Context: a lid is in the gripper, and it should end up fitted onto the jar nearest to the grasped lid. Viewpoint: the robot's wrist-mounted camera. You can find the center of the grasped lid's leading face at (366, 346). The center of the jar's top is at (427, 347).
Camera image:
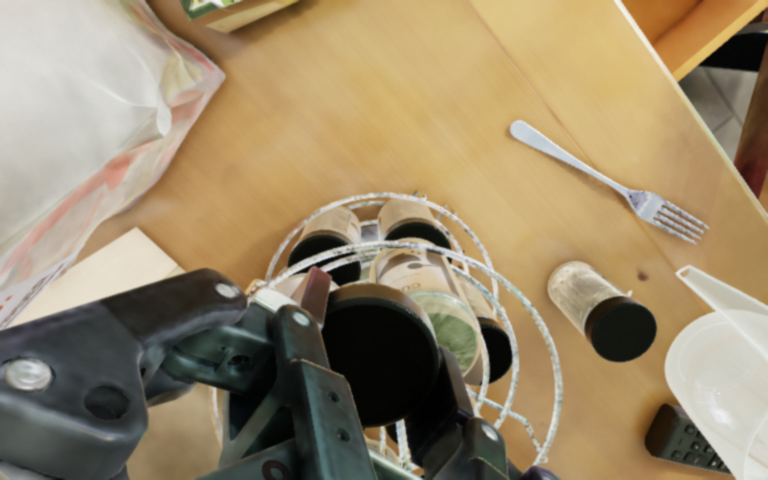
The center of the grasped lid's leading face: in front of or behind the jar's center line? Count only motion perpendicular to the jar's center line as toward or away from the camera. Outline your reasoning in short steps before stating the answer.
Leading end at (366, 346), jar at (427, 347)
Gap along the axis ≈ 22.3 mm
Pushed straight on, it lands at (366, 317)
Its miss has a component of 37.9 px toward the viewer
Scale that way ≈ 2.41 px/mm
Offset = 37.9 / 2.41 = 15.7 mm
=> in front
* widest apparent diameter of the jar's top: 98 px
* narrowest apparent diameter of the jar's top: 86 px
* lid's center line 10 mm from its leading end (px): (366, 362)
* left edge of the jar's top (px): (379, 353)
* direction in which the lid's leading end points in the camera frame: [-0.02, -0.29, 0.96]
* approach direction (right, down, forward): [-0.04, -0.29, 0.96]
